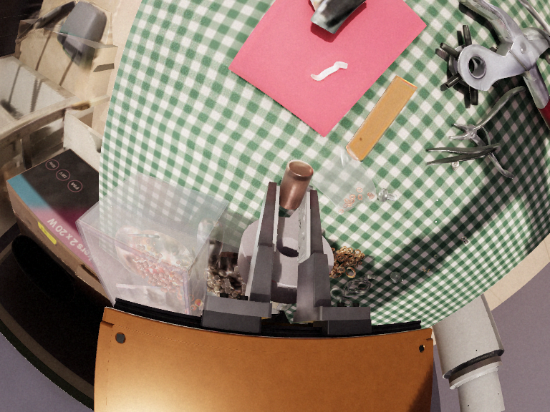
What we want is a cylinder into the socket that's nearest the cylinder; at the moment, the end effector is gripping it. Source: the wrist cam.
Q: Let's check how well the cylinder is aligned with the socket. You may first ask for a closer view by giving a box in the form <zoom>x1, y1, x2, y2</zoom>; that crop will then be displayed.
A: <zoom>190, 100, 360, 270</zoom>
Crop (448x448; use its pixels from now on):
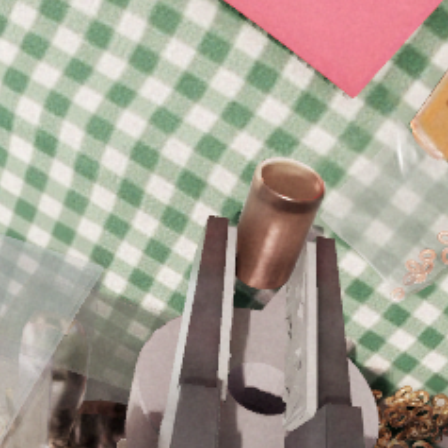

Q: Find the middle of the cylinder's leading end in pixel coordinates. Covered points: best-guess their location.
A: (258, 267)

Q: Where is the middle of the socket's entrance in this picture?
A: (262, 387)

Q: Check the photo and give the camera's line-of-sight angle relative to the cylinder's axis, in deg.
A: 48 deg

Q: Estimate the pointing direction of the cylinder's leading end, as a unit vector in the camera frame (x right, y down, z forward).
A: [-0.22, 0.69, 0.69]

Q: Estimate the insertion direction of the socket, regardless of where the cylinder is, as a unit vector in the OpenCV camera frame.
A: [-0.23, 0.79, 0.57]

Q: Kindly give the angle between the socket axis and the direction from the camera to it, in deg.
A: 47 deg

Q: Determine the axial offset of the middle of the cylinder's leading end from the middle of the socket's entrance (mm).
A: 30 mm

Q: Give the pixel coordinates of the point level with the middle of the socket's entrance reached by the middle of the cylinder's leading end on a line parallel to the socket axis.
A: (227, 361)

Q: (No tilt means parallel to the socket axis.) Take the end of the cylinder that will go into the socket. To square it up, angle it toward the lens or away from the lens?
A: Toward the lens

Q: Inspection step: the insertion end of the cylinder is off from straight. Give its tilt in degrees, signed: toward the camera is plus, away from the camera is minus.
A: -9°

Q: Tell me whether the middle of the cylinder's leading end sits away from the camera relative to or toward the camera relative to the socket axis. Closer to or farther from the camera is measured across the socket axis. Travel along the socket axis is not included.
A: away

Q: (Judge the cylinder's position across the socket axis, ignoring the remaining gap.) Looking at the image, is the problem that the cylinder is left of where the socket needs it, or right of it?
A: It's left of it.

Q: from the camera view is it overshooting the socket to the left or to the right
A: to the left
